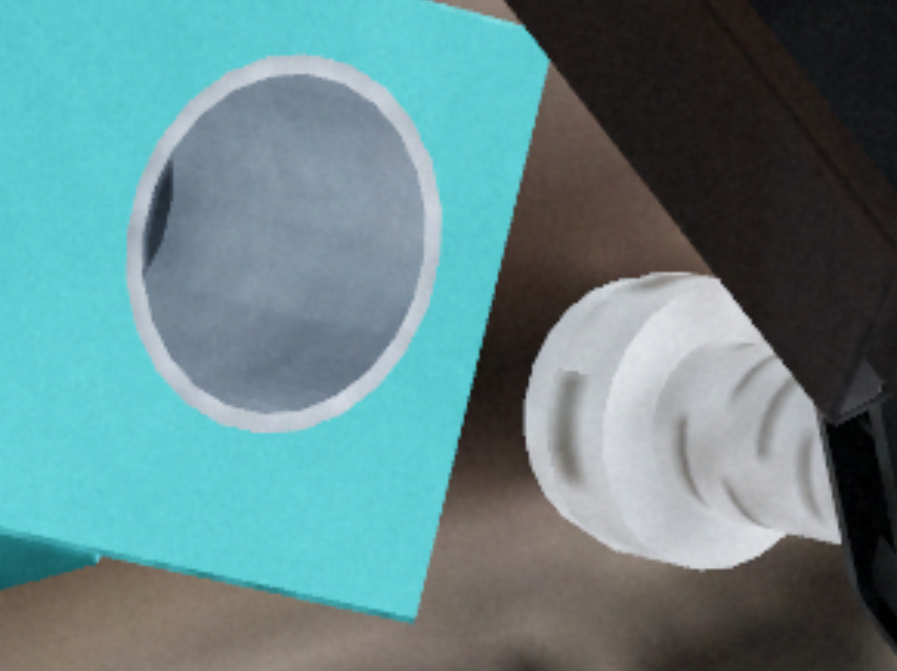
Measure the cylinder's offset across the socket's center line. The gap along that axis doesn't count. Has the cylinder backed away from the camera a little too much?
Yes

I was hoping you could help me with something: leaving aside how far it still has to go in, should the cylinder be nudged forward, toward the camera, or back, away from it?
forward

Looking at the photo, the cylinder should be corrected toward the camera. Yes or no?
Yes

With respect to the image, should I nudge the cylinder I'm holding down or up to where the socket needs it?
up
